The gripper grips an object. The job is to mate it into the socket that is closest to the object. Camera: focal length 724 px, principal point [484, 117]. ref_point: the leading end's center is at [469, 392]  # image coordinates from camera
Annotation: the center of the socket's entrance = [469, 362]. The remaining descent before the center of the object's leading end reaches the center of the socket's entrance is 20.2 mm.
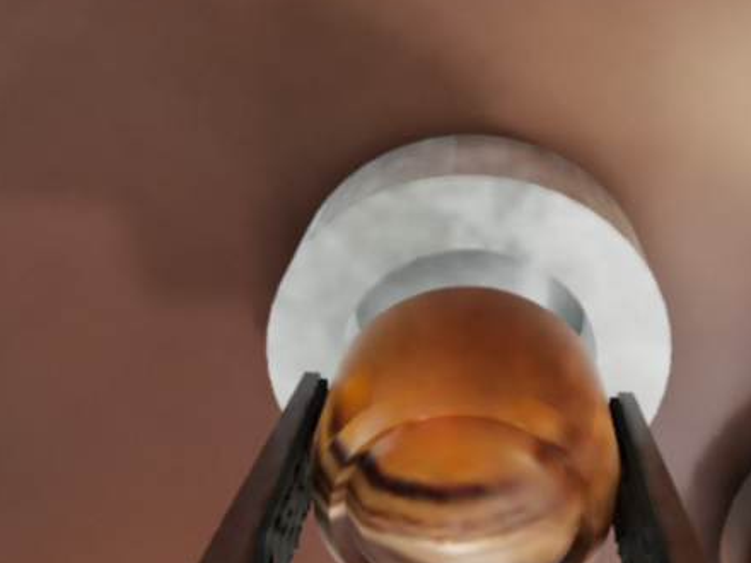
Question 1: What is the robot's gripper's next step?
Move the object 0.63 cm further from the camera. Then slide it straight in.
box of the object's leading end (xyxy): [344, 282, 594, 490]
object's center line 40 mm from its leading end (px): [462, 526]
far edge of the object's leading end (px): [466, 490]
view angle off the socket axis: 37 degrees
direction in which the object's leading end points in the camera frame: [0.01, -0.32, 0.95]
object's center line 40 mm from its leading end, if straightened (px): [465, 524]
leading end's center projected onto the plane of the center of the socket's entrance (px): [470, 344]
